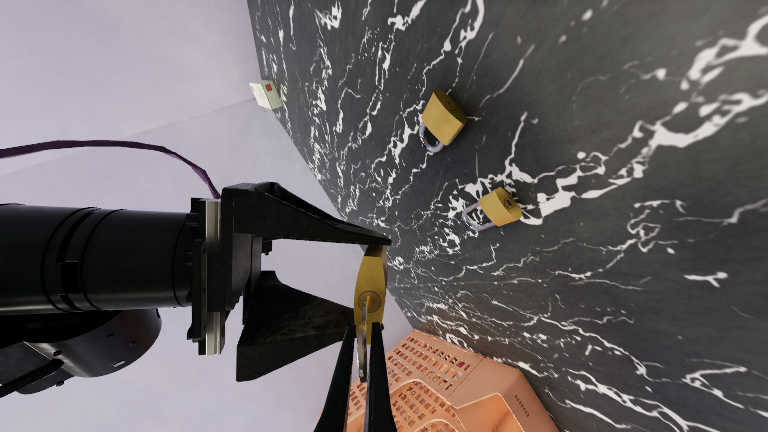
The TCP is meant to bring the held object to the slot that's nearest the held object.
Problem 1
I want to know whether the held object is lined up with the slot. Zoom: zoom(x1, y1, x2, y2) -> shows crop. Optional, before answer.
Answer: zoom(320, 250, 420, 350)
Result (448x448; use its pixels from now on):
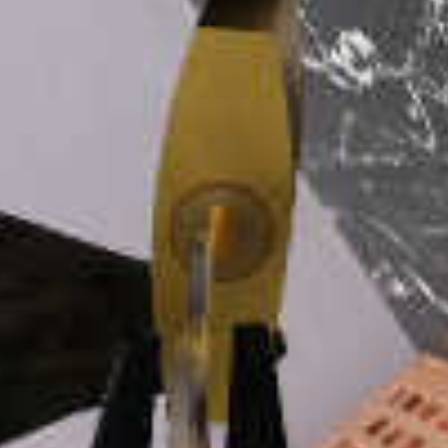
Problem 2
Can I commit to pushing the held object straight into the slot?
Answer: No. Swing the held object's back end 6° to the left and 5° toward the viewer, pivoting on its leading end. Twist it 9° clockwise, as seen from its back end. Shift the held object 1.7 mm to the right. Then guide it straight in.
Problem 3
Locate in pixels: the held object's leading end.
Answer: [203, 241]
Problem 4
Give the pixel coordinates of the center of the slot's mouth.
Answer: [220, 233]
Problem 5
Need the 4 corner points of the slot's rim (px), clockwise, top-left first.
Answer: [211, 205], [232, 207], [229, 260], [208, 258]
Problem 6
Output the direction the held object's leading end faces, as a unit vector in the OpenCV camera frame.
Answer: [-0.04, -0.24, 0.97]
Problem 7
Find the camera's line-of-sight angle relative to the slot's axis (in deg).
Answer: 26°
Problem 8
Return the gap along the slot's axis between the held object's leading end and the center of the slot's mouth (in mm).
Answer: 3.0 mm
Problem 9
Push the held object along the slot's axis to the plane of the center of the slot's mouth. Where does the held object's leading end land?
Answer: [206, 228]
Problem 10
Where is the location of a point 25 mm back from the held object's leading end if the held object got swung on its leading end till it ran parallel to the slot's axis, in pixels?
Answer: [170, 371]
